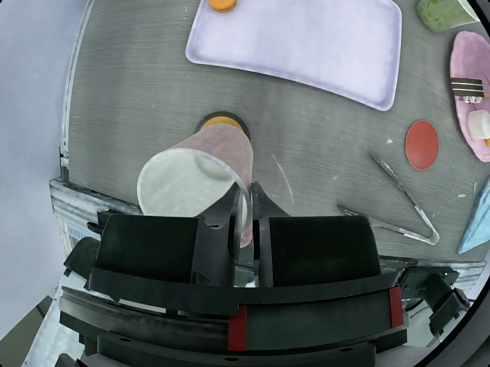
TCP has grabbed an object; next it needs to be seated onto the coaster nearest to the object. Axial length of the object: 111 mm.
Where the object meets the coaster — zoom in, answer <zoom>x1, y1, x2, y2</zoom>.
<zoom>170, 70, 310, 210</zoom>
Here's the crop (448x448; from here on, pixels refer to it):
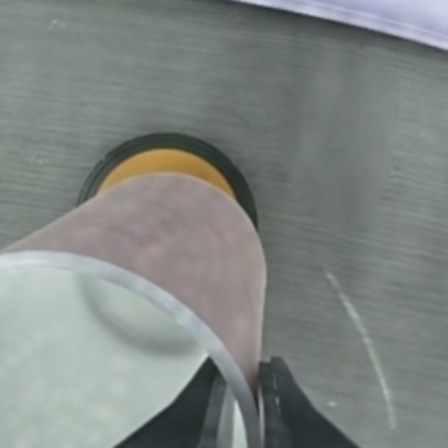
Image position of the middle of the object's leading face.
(169, 263)
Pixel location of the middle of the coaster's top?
(163, 226)
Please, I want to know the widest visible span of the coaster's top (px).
187 px
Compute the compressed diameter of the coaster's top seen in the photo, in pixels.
183 px
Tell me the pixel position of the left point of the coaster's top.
(73, 228)
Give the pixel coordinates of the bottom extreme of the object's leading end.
(175, 348)
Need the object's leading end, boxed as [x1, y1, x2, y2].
[80, 171, 263, 348]
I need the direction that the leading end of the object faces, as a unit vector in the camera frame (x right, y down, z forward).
[0.11, -0.47, 0.87]
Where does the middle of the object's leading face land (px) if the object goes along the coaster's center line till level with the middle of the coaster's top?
(198, 248)
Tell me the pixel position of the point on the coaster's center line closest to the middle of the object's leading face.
(126, 237)
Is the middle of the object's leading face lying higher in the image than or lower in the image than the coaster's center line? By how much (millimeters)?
lower, 10 mm
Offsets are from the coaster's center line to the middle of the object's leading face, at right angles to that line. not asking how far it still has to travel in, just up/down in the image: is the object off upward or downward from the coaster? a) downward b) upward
a
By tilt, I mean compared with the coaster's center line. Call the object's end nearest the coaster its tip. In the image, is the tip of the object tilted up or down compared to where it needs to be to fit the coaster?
up
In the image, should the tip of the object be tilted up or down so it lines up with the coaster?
down
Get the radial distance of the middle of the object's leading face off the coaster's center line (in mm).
18 mm
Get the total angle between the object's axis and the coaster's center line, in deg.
12.9 degrees
